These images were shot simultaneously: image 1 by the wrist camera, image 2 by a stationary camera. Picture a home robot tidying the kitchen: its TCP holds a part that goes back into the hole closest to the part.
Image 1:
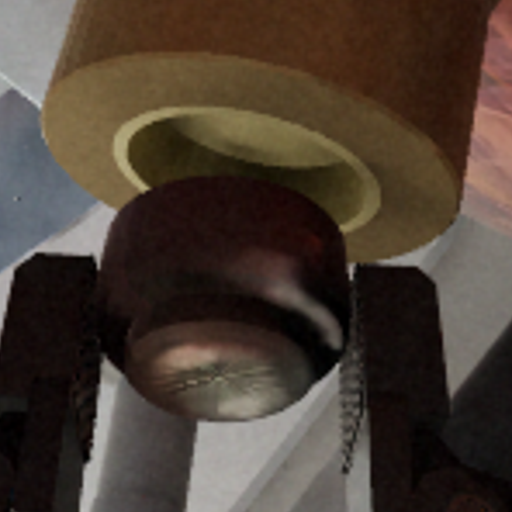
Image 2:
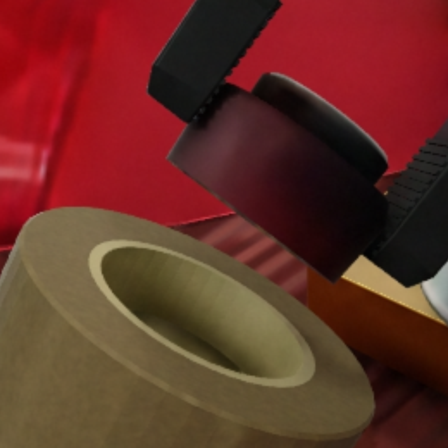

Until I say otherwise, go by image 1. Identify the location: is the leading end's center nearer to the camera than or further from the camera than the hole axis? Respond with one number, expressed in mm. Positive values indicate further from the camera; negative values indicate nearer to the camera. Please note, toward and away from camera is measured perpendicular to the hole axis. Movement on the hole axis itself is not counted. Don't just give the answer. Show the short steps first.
Image 1: leading end at (225, 254), hole at (244, 179)
Image 2: leading end at (249, 221), hole at (204, 309)
Let g be the gap along the axis, d the offset away from image 1's camera, and s the offset to the right in image 1
s ≈ -0.3 mm
In image 1 it looks 9.2 mm out along the axis: 0.9 g + 0.43 d = 9.2
In image 2 it looks 13.4 mm out along the axis: 0.93 g - 0.36 d + 0.01 s = 13.4
Solving: g = 12.5 mm, d = -4.8 mm
So: -4.8
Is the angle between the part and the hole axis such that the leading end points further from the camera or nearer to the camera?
further
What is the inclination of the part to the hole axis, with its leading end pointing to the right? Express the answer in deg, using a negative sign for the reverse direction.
-8
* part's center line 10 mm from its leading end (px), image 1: (221, 324)
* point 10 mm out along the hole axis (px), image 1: (228, 250)
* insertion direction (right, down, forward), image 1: [0.22, -0.91, 0.35]
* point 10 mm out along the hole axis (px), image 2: (238, 247)
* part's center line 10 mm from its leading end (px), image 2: (294, 161)
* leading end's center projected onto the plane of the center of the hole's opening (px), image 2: (207, 297)
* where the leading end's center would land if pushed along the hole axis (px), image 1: (246, 162)
